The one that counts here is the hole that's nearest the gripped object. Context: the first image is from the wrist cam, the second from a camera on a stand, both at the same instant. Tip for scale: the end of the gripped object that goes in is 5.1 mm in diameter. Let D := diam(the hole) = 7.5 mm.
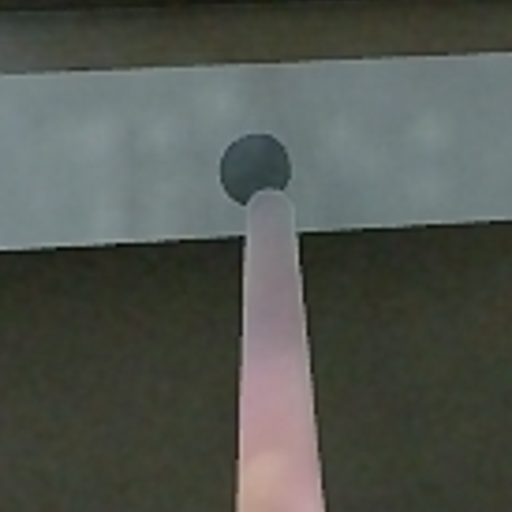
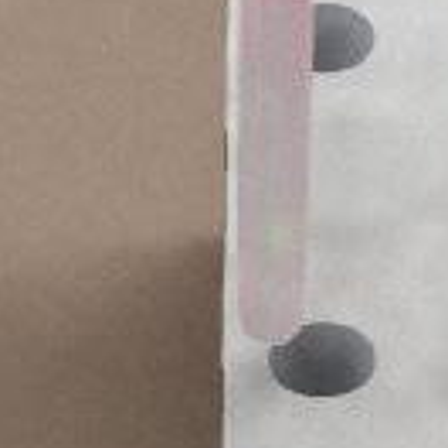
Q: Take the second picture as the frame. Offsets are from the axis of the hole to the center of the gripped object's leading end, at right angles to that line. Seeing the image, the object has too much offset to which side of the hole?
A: The left

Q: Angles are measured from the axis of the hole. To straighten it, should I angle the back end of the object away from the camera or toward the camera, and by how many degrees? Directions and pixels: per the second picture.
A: Toward the camera, 14 degrees

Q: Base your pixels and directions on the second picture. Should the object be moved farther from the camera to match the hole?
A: Yes

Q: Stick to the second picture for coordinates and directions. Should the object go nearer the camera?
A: No
